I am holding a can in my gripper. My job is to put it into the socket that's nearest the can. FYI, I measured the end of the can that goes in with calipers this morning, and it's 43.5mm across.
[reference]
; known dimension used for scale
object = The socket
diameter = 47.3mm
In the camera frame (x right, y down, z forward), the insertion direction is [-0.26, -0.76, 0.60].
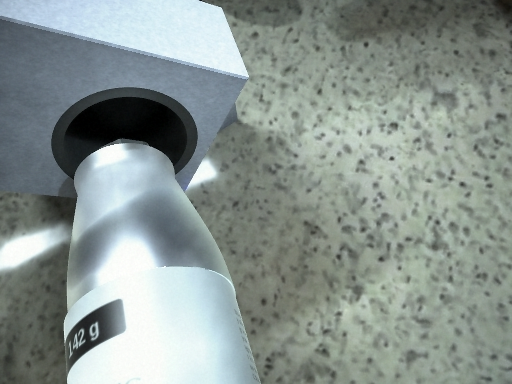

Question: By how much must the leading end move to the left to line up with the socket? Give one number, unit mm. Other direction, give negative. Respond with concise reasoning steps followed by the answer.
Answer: Leading end at (124,162), socket at (127,144)
Gap along the axis ≈ 3.2 mm
Pushed straight in, it lands at (123,156)
Its miss has a component of 5.5 px to the left
Scale that way ≈ 2.63 px/mm
Offset = 5.5 / 2.63 = 2.1 mm
So: -2.1

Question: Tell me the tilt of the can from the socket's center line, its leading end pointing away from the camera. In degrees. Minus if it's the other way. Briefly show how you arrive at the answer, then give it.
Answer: Leading end at (124,162)
50 mm back along its center line: (143,269)
If it were straight, that would be at (140,270)
The difference has a component of 0.8 px nearer to the camera
At about 1.59 px/mm, that's 0.8 / 1.59 = 0.5 mm
Its back end leans asin(0.5 / 50) = 1° that way, so its leading end points further from the camera
So: +1

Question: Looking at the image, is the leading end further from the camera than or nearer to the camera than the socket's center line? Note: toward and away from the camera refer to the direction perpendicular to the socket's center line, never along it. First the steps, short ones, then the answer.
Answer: Leading end at (124,162), socket at (127,144)
Gap along the axis ≈ 3.2 mm
Pushed straight in, it lands at (123,156)
Its miss has a component of 11.2 px further from the camera
Scale that way ≈ 1.8 px/mm
Offset = 11.2 / 1.8 = 6.2 mm
So: Further
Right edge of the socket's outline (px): (188,136)
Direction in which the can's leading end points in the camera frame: [-0.28, -0.75, 0.60]
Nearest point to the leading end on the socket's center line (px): (128,150)
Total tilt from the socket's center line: 1°
